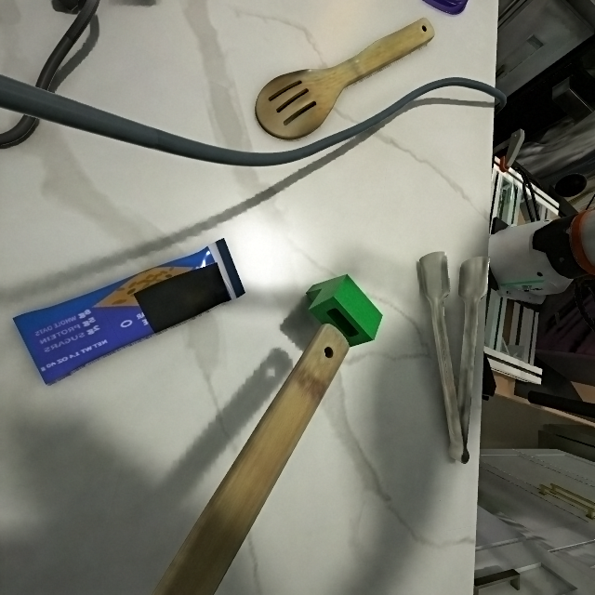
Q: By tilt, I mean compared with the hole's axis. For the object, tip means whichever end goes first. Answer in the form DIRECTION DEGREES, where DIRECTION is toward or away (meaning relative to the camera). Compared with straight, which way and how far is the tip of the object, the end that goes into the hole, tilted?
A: toward 5
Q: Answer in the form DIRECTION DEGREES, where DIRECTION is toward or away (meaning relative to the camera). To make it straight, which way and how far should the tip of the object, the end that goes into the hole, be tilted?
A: away 5
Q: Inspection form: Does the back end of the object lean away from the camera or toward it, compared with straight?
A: The back end leans 5° away from the camera.
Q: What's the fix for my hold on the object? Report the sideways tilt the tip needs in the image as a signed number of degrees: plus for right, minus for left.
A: -3°
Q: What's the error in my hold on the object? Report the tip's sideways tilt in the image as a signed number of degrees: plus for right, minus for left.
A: 3°
